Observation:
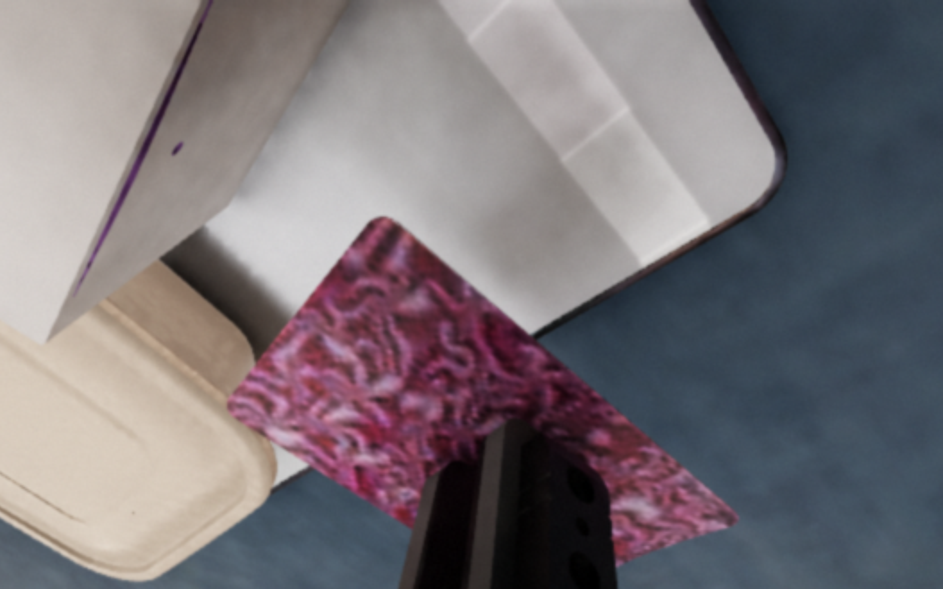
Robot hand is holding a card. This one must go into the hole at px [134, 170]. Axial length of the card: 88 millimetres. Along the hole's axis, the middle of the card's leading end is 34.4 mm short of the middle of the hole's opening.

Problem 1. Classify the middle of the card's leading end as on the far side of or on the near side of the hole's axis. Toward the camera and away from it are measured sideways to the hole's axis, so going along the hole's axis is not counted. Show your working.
Leading end at (290, 319), hole at (134, 170)
Gap along the axis ≈ 34.4 mm
Pushed straight in, it lands at (109, 189)
Its miss has a component of 7.4 px to the near side
Scale that way ≈ 2.1 px/mm
Offset = 7.4 / 2.1 = 3.5 mm
So: Near side
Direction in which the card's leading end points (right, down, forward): [-0.76, -0.59, -0.29]
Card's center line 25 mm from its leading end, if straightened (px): (403, 400)
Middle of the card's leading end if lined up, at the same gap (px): (307, 298)
